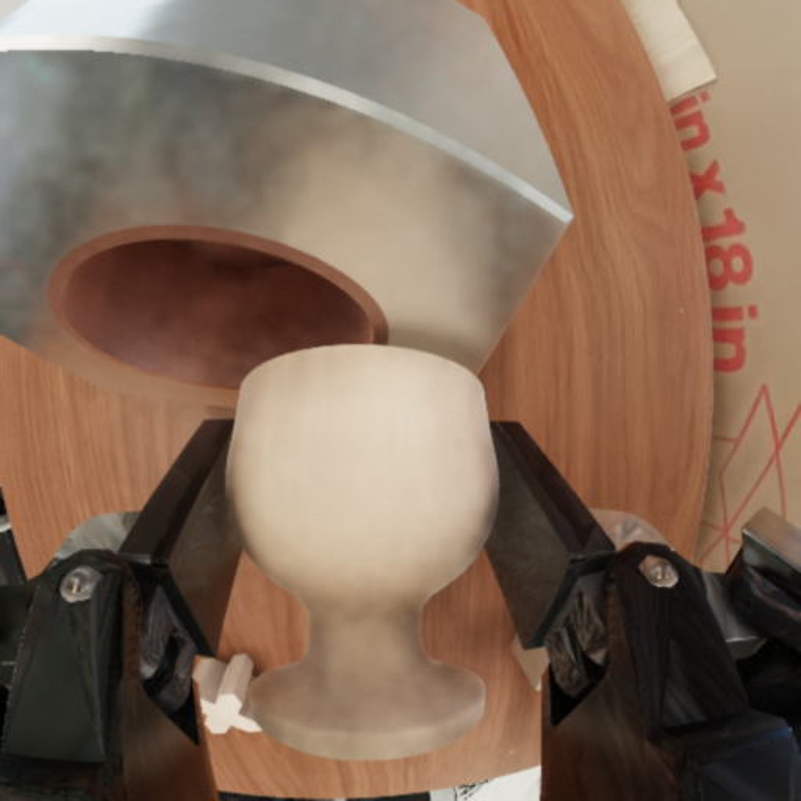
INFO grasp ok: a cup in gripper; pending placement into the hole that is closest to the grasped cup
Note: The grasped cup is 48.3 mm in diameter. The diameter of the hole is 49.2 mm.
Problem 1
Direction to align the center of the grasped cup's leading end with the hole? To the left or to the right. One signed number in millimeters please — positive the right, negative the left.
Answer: -26.3

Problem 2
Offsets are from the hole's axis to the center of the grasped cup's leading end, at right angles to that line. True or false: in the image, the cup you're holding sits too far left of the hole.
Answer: False

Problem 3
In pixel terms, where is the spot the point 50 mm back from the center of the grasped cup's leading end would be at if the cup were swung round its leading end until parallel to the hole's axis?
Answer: [365, 661]

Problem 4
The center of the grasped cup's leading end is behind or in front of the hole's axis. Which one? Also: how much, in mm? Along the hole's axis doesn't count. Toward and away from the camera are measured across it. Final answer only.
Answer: behind, 15.4 mm

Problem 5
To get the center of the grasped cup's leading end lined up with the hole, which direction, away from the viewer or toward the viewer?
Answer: toward

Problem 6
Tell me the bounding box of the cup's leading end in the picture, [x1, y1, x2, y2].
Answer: [240, 342, 483, 436]

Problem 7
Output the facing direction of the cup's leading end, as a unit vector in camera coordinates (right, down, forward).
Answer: [-0.03, -0.93, 0.36]

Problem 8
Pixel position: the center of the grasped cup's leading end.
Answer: [362, 402]

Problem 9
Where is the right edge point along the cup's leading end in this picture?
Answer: [471, 410]

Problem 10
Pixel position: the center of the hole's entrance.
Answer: [213, 338]

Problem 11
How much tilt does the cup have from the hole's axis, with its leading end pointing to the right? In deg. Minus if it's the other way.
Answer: 1

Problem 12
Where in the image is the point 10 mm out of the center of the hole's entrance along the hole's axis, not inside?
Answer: [204, 402]

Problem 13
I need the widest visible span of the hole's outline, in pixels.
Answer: 314 px

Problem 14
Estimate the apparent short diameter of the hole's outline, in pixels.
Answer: 142 px

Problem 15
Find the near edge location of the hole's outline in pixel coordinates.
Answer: [178, 238]

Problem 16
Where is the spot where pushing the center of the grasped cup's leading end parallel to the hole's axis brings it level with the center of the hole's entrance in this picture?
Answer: [362, 380]

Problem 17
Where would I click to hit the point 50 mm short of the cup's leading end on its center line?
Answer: [365, 671]

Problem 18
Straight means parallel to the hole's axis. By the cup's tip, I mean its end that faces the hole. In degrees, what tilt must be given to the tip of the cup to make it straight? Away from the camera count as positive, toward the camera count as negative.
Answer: -6°

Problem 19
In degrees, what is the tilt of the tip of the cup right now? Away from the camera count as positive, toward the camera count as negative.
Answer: +6°
